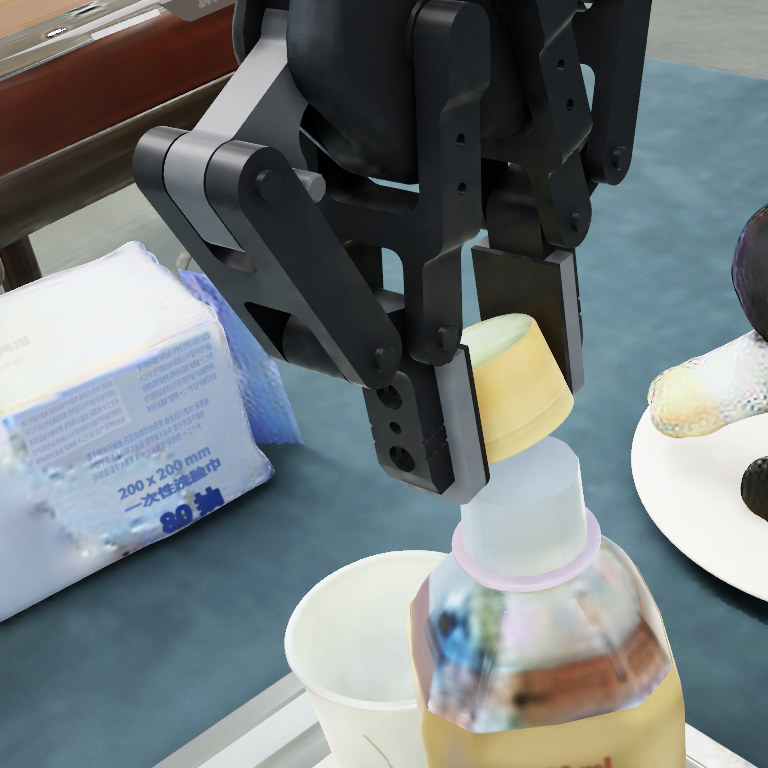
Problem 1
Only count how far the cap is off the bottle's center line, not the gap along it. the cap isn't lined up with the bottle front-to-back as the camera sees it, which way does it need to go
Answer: forward, toward the camera

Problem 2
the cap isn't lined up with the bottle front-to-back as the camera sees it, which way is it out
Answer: back, away from the camera

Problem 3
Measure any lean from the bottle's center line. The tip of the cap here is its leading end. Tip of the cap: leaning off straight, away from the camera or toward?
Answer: Toward

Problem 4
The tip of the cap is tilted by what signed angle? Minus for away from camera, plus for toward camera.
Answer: +14°

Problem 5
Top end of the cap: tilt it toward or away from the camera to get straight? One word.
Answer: toward

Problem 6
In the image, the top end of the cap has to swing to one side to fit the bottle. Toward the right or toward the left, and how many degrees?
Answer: Toward the right, 18°

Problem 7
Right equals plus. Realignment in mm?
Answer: 1.4 mm

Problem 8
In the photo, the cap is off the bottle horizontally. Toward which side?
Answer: The left side

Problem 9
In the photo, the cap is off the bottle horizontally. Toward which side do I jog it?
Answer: The right side
